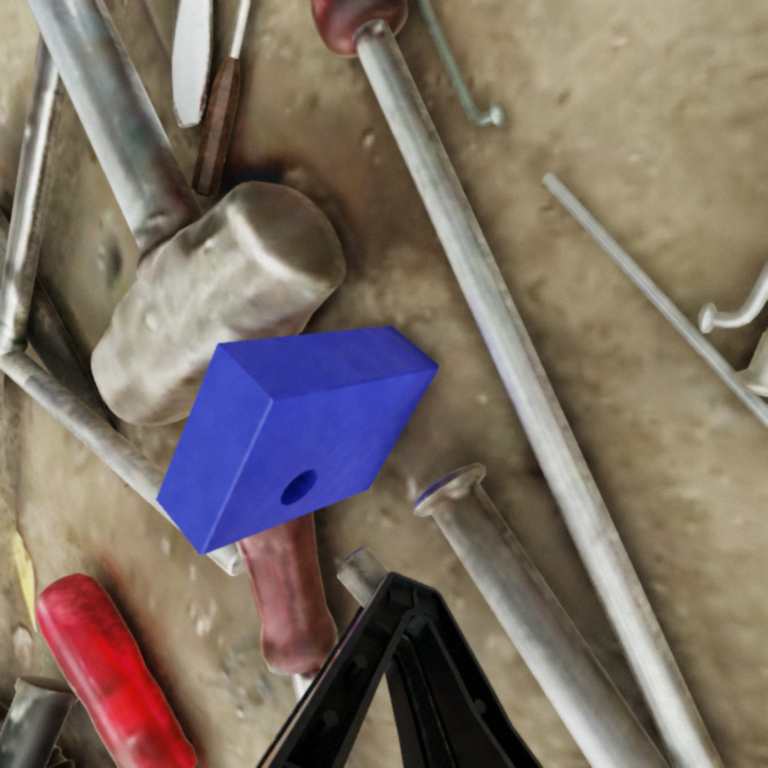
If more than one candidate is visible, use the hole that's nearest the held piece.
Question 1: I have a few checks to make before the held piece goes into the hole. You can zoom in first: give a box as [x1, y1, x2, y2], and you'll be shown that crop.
[190, 430, 410, 650]
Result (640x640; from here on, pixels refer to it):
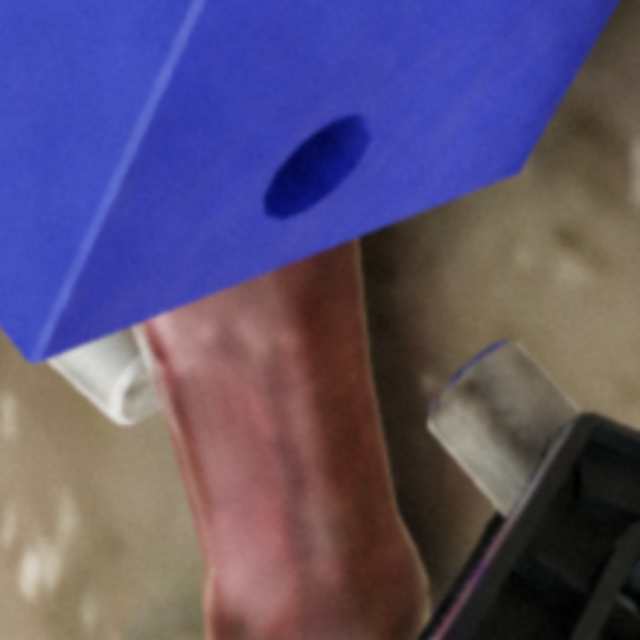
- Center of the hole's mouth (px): [318, 167]
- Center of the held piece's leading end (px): [469, 379]
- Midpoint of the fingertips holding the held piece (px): [590, 522]
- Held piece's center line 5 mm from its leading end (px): [509, 424]
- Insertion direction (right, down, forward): [-0.68, -0.61, 0.42]
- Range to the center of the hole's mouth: 17.8 cm
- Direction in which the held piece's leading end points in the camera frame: [-0.66, -0.64, 0.39]
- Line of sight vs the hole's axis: 66°
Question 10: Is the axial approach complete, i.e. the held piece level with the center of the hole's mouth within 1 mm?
No
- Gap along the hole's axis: 22 mm
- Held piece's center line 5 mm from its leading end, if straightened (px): [509, 423]
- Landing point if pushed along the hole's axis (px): [302, 198]
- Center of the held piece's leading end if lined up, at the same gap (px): [487, 348]
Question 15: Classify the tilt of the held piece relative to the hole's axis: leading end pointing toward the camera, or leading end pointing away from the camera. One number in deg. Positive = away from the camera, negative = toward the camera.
-2
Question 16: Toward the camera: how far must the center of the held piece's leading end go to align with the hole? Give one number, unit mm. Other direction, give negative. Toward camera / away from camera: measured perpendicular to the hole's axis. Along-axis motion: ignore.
2
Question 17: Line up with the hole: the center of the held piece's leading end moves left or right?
Right
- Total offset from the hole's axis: 4 mm
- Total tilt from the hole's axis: 3°
